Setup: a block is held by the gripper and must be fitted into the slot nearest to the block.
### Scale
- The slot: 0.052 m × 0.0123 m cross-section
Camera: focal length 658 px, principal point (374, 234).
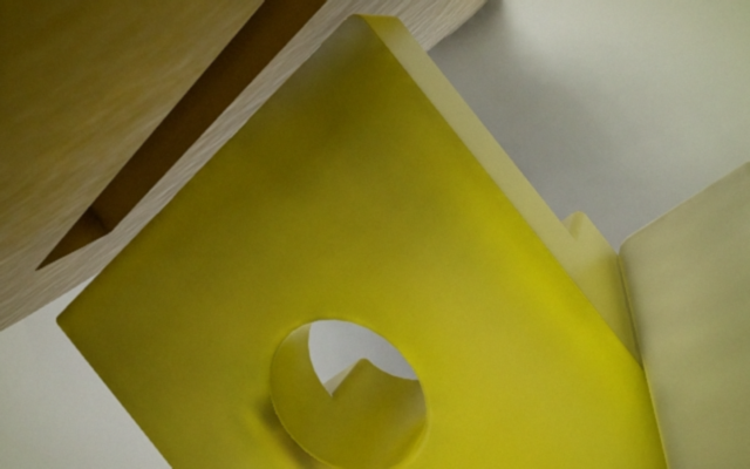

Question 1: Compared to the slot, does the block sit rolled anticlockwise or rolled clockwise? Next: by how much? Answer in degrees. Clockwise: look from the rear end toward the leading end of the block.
9° clockwise

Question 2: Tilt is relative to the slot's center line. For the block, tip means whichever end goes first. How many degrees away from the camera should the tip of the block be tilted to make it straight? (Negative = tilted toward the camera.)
-4°

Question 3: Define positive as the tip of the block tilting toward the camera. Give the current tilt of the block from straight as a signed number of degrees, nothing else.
-4

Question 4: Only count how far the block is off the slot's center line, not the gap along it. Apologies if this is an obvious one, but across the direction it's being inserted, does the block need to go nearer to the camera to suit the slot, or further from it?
further

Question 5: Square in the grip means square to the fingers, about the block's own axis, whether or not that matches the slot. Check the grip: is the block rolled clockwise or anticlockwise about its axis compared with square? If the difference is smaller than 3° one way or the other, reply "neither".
neither

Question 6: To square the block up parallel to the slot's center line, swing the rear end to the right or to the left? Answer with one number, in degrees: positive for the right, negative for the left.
-1

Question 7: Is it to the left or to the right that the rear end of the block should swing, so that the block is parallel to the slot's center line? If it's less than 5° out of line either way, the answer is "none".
none

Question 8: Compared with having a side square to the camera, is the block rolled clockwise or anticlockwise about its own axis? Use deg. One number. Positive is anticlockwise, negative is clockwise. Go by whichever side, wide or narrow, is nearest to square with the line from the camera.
+35
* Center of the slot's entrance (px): (172, 142)
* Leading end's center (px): (206, 181)
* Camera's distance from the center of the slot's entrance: 7.3 cm
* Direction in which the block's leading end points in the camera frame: [-0.62, -0.78, 0.00]
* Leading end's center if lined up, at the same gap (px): (206, 186)
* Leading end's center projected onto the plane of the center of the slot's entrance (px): (170, 135)
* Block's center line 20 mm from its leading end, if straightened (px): (325, 335)
